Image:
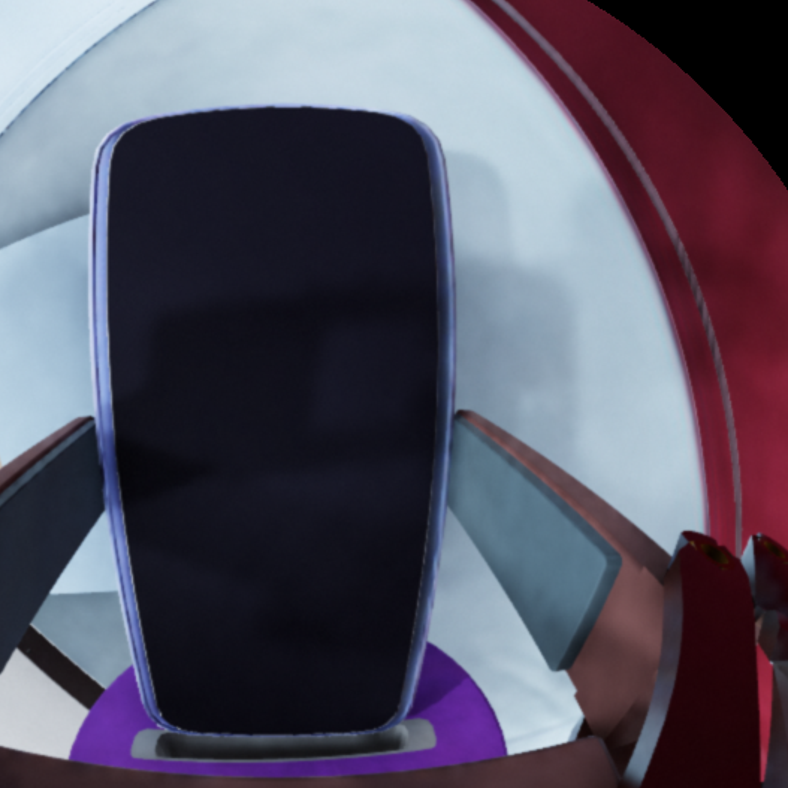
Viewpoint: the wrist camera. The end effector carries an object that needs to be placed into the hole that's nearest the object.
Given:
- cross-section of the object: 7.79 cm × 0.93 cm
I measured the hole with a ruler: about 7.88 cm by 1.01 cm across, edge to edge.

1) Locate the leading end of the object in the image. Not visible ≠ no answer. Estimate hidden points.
(278, 729)

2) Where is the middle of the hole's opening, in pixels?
(279, 745)

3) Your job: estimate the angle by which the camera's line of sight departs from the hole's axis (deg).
35

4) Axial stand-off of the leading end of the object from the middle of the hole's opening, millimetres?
5.4 mm

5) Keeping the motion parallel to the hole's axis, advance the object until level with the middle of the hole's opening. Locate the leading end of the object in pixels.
(279, 739)

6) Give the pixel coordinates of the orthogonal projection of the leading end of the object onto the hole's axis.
(278, 735)

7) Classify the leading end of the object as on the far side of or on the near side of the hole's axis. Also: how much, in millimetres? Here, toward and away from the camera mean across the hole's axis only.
2.2 mm to the far side

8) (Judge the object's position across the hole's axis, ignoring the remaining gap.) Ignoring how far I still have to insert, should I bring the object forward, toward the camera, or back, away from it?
I should bring it forward.

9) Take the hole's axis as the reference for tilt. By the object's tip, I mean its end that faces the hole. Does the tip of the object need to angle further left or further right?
Further right

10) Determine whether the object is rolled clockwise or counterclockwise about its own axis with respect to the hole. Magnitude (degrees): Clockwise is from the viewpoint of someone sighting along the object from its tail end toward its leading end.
1 deg counterclockwise

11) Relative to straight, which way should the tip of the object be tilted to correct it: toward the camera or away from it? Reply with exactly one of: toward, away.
away

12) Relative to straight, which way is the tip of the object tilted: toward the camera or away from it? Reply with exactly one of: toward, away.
toward
